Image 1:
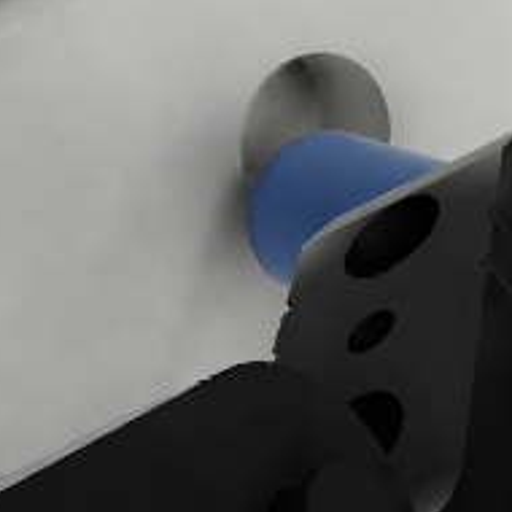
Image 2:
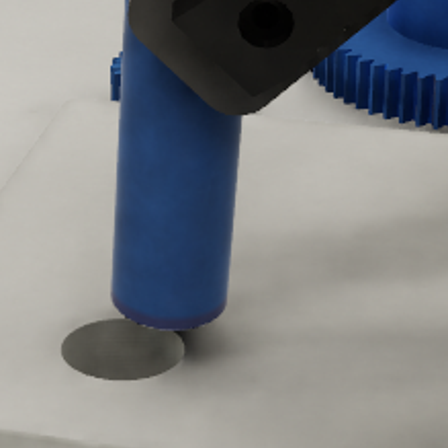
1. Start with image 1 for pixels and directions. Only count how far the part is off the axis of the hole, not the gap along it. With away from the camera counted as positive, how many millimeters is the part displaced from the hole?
-1 mm
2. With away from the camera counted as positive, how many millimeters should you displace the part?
1 mm
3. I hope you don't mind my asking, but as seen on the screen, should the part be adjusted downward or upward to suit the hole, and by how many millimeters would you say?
Upward, 7 mm
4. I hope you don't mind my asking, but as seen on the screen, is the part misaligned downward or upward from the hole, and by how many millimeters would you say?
Downward, 7 mm
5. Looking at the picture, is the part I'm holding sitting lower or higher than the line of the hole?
lower
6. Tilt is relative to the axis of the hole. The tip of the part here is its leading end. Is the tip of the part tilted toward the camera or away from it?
away
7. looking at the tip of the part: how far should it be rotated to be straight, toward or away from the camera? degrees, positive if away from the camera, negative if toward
-6°
